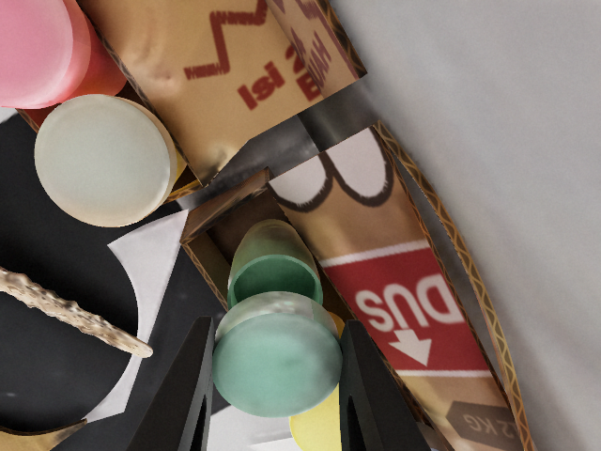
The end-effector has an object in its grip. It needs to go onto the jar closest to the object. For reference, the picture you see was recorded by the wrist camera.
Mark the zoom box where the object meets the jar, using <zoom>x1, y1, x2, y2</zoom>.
<zoom>180, 210, 390, 420</zoom>
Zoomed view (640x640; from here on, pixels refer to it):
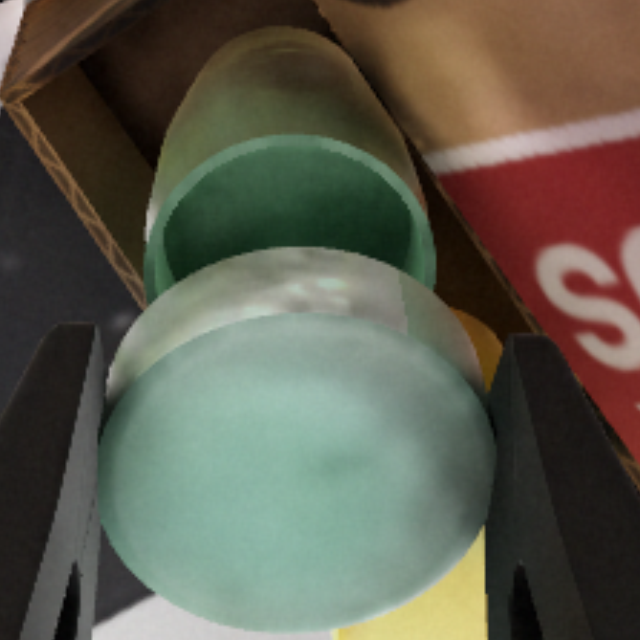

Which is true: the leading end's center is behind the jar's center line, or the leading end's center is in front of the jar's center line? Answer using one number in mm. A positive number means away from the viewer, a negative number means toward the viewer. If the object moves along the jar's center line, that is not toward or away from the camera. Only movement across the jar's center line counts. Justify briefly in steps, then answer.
Leading end at (296, 407), jar at (291, 273)
Gap along the axis ≈ 8.4 mm
Pushed straight on, it lands at (293, 357)
Its miss has a component of 84.1 px away from the viewer
Scale that way ≈ 10.54 px/mm
Offset = 84.1 / 10.54 = 8.0 mm
Answer: 8.0

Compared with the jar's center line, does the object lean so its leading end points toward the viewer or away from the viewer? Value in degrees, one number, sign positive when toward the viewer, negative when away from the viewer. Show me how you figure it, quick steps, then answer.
If it were straight, the object would be seen about 30° from end-on
It's seen about 38° from end-on
Its tail end leans 38 - 30 = 8° away from the viewer, so its leading end points toward the viewer
Answer: 8

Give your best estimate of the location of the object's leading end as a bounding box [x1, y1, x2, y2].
[106, 244, 483, 553]

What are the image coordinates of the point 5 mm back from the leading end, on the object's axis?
(297, 449)

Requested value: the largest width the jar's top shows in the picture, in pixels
294 px

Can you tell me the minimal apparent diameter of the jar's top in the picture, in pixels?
269 px

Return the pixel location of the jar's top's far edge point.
(300, 405)

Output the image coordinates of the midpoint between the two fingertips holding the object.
(302, 362)

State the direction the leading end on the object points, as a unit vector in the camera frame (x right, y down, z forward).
[-0.07, -0.37, 0.93]

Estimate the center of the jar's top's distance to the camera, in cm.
10.8 cm

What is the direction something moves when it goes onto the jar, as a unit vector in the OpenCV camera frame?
[-0.09, -0.24, 0.97]

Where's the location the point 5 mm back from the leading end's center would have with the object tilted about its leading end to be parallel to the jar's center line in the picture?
(298, 441)

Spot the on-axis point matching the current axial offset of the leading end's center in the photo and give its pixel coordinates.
(294, 317)
